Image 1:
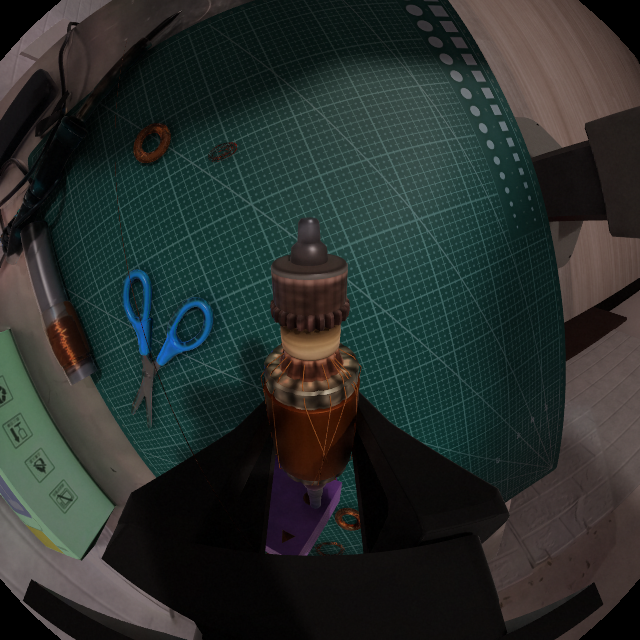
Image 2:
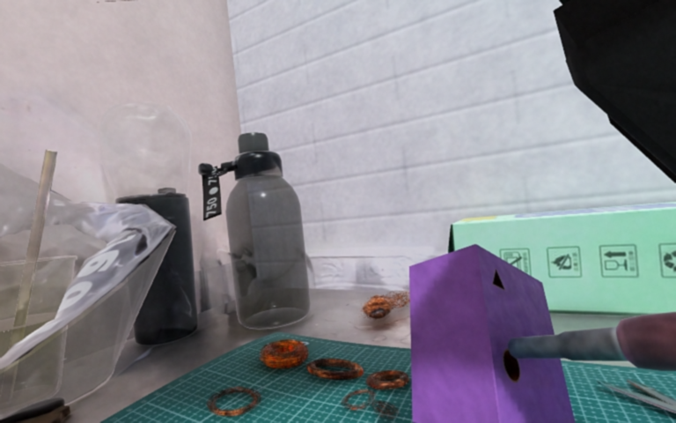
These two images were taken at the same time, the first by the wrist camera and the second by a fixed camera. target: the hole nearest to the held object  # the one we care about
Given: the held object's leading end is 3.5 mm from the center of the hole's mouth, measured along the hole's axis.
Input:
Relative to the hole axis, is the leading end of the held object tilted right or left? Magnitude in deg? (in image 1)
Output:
0 degrees

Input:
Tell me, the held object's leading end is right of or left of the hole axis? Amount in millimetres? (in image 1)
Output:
2 mm right

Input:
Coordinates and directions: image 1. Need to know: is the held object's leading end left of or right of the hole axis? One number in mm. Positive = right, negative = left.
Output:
+2

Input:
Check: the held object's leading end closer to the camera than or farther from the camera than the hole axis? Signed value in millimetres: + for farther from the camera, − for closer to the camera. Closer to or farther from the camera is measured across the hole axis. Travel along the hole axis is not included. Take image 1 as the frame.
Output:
-6

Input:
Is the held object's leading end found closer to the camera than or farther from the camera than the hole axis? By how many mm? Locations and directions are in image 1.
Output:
6 mm closer

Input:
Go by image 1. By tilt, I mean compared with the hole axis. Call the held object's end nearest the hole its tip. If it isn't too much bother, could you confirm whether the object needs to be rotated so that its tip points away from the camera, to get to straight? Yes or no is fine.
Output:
Yes

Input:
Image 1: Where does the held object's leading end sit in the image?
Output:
x=315, y=504

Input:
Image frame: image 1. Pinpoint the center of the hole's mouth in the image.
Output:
x=311, y=497

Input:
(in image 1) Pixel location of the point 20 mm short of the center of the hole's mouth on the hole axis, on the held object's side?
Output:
x=310, y=484

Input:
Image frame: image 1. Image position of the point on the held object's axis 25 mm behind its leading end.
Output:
x=314, y=486

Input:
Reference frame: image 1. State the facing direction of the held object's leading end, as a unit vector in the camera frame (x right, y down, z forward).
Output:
[0.00, 0.88, 0.48]

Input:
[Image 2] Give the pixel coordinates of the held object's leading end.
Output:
x=511, y=348

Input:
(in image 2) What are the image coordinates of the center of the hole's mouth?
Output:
x=511, y=365

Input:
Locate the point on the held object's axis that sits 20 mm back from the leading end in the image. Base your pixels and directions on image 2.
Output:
x=580, y=345

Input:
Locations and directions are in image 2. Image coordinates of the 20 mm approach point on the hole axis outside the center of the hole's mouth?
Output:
x=577, y=361

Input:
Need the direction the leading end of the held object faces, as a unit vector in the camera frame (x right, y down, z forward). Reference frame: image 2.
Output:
[-0.63, 0.32, 0.71]

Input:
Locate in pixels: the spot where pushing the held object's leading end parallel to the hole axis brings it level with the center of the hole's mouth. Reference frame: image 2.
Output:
x=501, y=349

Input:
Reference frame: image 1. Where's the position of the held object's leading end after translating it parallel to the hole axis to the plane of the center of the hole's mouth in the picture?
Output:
x=315, y=506

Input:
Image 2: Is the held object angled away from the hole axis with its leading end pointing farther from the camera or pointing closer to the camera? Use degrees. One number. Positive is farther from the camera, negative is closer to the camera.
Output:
-1
